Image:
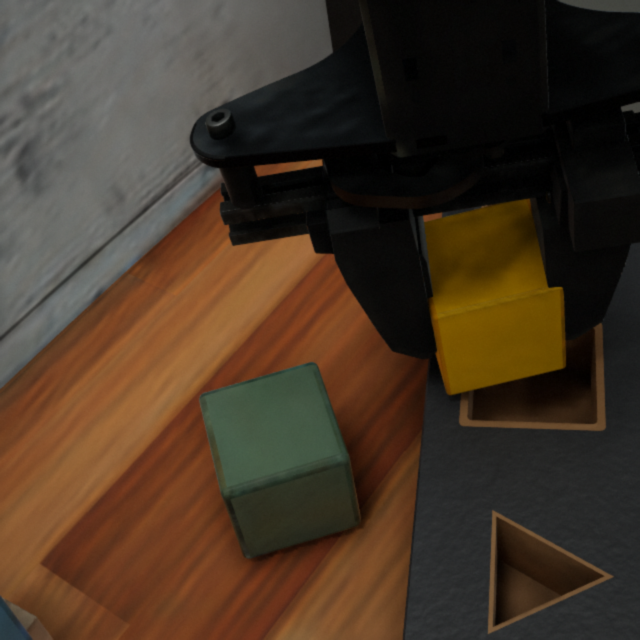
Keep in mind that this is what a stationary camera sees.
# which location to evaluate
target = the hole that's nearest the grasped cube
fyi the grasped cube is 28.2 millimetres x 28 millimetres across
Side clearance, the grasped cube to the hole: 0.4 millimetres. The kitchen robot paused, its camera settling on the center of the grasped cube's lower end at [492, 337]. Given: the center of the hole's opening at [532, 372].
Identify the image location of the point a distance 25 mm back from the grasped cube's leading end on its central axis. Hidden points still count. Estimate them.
[484, 268]
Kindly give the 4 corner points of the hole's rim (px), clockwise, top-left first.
[472, 325], [594, 327], [598, 424], [467, 420]
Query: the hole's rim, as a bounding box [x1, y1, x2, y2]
[467, 325, 598, 424]
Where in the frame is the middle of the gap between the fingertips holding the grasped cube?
[489, 309]
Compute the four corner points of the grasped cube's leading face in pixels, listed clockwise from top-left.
[422, 307], [534, 279], [568, 369], [447, 398]
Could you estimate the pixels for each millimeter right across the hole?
4.4
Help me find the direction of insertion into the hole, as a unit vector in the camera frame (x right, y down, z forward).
[0.13, 0.67, 0.73]
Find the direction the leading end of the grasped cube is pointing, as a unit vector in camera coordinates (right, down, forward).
[0.20, 0.62, 0.76]
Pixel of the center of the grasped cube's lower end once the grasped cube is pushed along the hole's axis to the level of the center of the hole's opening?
[492, 348]
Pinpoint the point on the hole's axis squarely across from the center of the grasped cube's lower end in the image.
[532, 361]
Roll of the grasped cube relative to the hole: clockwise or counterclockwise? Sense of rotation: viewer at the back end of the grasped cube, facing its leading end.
Counterclockwise
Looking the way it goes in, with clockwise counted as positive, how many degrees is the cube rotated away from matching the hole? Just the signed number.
-16
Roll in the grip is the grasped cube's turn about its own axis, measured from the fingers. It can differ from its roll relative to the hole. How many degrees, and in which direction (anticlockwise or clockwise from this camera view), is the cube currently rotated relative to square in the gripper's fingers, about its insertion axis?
7°, anticlockwise
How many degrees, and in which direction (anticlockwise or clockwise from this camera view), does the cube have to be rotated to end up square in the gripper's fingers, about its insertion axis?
7°, clockwise
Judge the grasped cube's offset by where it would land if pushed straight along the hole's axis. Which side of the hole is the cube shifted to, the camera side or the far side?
The far side, 7.3 mm.
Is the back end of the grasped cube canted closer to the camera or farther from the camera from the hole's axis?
Closer
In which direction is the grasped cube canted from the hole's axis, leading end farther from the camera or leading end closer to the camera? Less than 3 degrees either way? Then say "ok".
Farther
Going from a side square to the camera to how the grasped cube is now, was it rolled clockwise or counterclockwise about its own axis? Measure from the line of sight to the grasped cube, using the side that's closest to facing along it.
Counterclockwise
